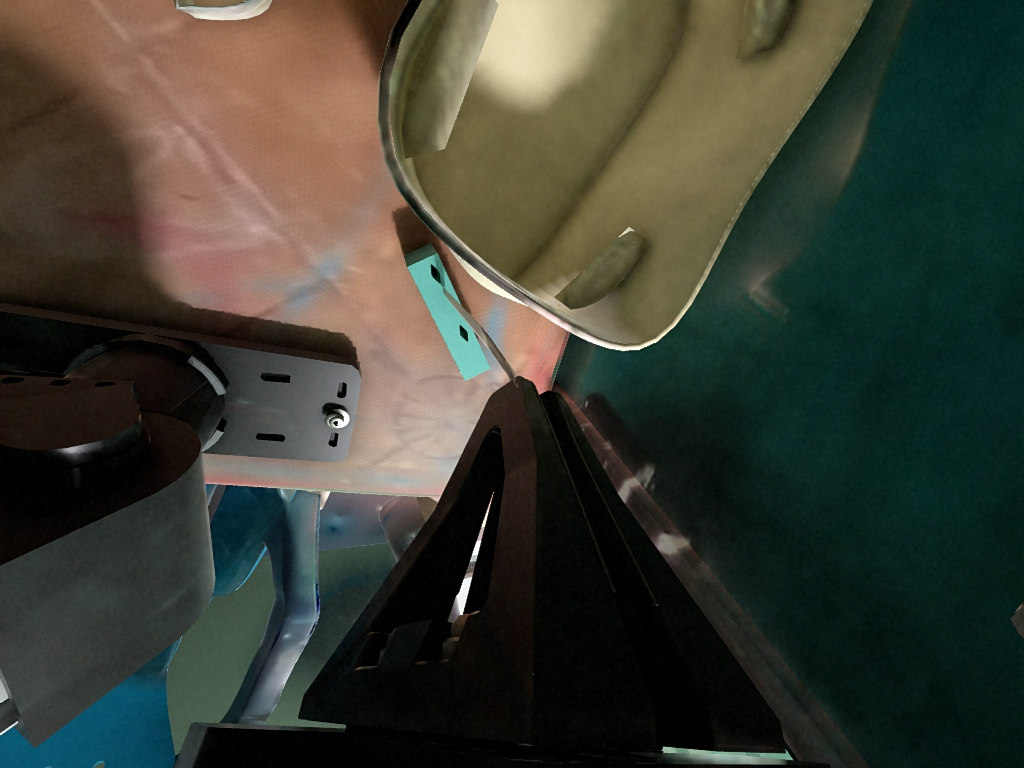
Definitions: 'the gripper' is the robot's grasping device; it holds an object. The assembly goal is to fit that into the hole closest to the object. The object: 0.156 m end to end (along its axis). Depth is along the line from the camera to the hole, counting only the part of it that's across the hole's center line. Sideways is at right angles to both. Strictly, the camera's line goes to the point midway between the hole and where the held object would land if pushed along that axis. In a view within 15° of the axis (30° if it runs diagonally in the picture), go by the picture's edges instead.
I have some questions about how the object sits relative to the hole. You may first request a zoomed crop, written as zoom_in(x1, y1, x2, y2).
zoom_in(400, 250, 500, 350)
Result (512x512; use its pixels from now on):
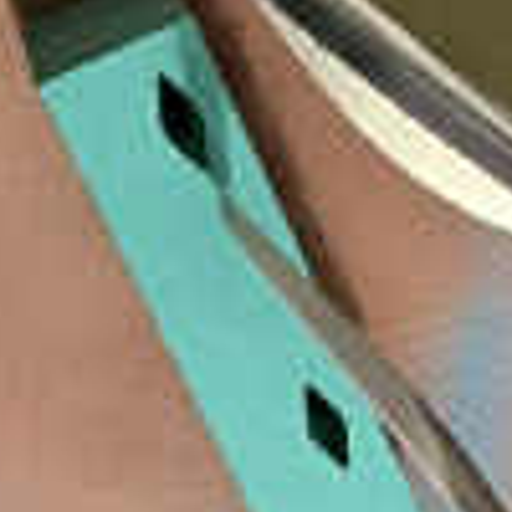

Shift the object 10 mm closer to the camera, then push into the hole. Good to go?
Not yet. Tilt the object's back end 2° left and 3° farther from the camera, pivoting on its leading end. Then make that move, and slide it straight in.

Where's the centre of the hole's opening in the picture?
[182, 124]

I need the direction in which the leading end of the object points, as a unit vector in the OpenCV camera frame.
[-0.28, -0.37, 0.89]

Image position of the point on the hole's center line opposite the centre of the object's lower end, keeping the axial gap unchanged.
[187, 133]

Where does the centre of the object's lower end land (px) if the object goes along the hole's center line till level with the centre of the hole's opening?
[225, 206]
